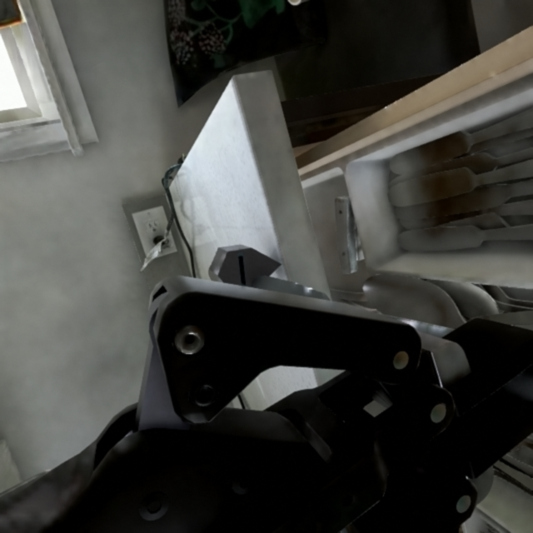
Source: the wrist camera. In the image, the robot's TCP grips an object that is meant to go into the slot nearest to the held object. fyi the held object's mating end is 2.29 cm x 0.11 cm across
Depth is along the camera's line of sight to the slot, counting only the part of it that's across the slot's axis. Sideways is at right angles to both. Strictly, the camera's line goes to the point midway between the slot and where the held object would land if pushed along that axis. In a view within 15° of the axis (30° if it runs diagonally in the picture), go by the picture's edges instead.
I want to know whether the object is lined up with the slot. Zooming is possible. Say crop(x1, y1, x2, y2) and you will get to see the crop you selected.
crop(190, 240, 300, 350)
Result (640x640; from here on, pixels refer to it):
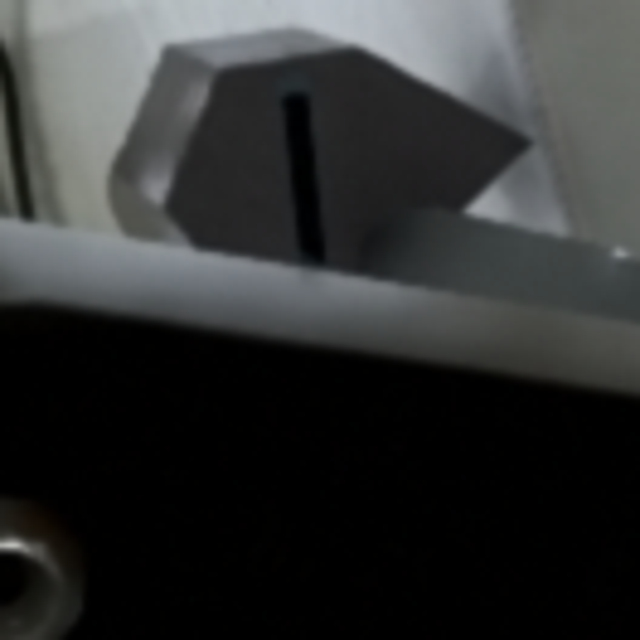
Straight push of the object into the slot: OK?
Not yet. Tilt the object's rear end 6 degrees toward the bottom of the picture and 3 degrees to the near side, pivoting on its leading end. Twist it 11 degrees counterclockwise, as seen from its rear end. Shift the object 7.6 mm toward the top of the picture and 7.3 mm to the near side. Then slide it straight in.
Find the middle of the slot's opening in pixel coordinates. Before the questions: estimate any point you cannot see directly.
[304, 182]
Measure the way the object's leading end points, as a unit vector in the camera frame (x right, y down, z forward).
[-0.46, -0.09, 0.88]
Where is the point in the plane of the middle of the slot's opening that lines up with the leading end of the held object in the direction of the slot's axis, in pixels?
[319, 252]
